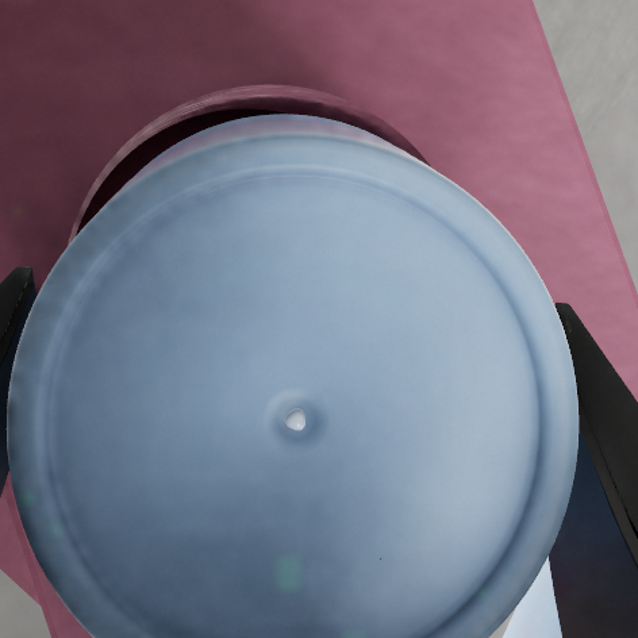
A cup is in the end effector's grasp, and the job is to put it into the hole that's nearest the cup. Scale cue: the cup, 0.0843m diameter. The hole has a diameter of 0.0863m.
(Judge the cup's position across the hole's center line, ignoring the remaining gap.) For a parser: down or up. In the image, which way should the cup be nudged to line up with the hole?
up
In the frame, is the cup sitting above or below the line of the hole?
Below
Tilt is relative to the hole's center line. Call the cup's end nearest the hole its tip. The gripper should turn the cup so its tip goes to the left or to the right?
So the tip goes to the left.
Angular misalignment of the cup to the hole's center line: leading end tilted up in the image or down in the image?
Up
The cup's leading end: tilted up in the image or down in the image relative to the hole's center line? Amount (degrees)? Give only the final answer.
Up, 1.5°
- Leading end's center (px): [284, 323]
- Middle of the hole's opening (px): [274, 289]
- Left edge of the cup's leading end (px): [72, 323]
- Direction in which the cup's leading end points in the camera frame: [-0.04, 0.09, 1.00]
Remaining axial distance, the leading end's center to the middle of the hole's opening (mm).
Unclear from nearly end-on: about 0 to 20 mm. A side view would help.
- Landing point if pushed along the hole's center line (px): [278, 321]
